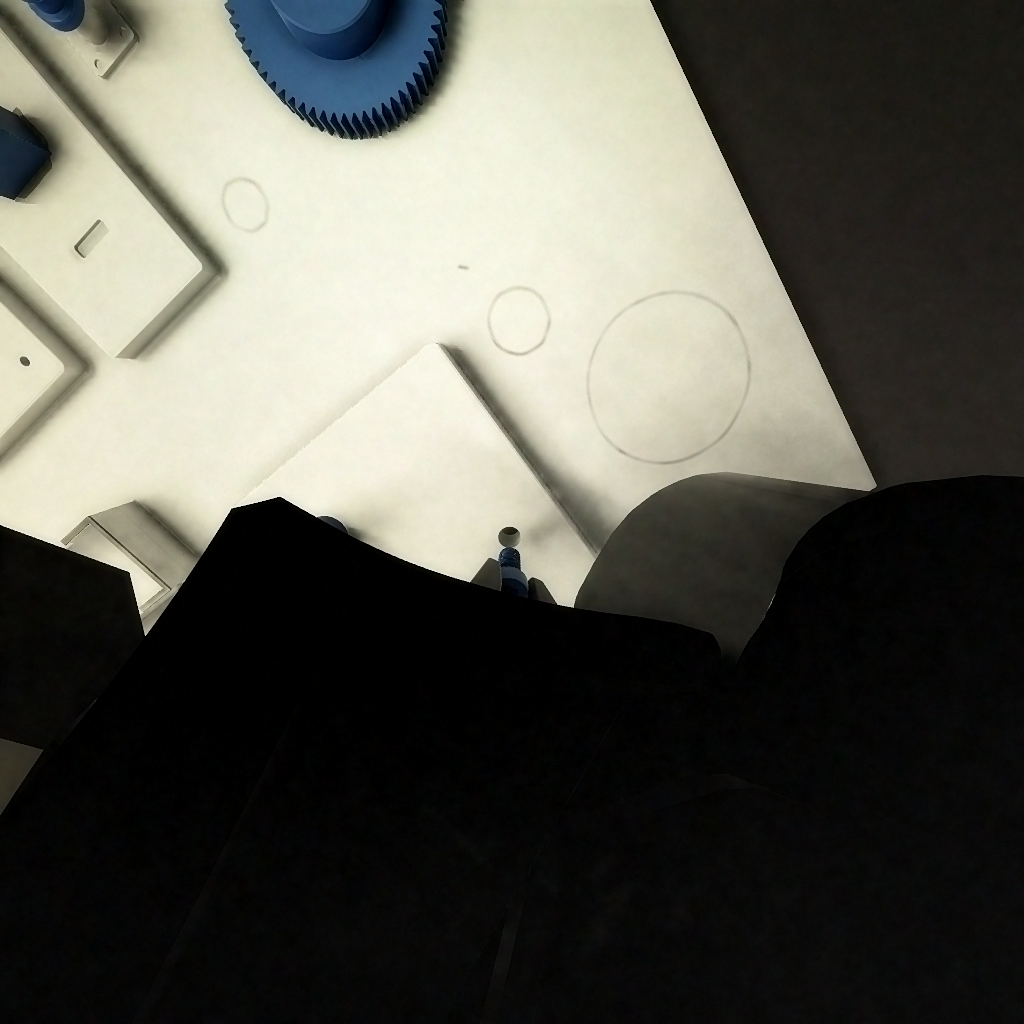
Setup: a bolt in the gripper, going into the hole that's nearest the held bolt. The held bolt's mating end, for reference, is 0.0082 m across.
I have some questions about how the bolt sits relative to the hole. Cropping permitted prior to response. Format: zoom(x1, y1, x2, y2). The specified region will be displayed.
zoom(460, 490, 560, 590)
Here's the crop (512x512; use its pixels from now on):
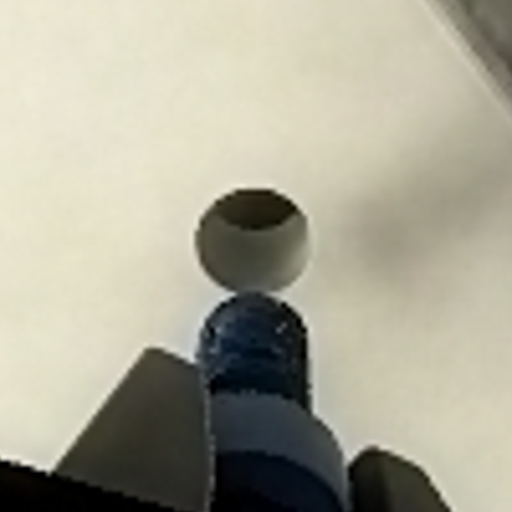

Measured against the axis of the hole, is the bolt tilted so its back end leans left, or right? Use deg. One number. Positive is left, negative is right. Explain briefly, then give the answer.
Leading end at (253, 339)
20 mm back along its center line: (249, 474)
If it were straight, that would be at (252, 469)
The difference has a component of 2.7 px left
At about 15.36 px/mm, that's 2.7 / 15.36 = 0.2 mm
Its back end leans asin(0.2 / 20) = 1° that way, so its leading end points right
So: 1

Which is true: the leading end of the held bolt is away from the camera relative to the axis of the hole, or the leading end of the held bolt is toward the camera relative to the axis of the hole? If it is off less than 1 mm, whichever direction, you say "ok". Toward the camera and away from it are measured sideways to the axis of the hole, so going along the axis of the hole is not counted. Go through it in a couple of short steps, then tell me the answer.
Leading end at (253, 339), hole at (254, 243)
Gap along the axis ≈ 10.7 mm
Pushed straight in, it lands at (254, 283)
Its miss has a component of 39.7 px away from the camera
Scale that way ≈ 11.78 px/mm
Offset = 39.7 / 11.78 = 3.4 mm
So: Away

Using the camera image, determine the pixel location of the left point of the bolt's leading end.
(197, 339)

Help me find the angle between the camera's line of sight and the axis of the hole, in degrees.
22°

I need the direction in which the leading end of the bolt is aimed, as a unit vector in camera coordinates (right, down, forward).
[0.01, -0.34, 0.94]

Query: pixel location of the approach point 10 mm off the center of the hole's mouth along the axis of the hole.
(254, 294)
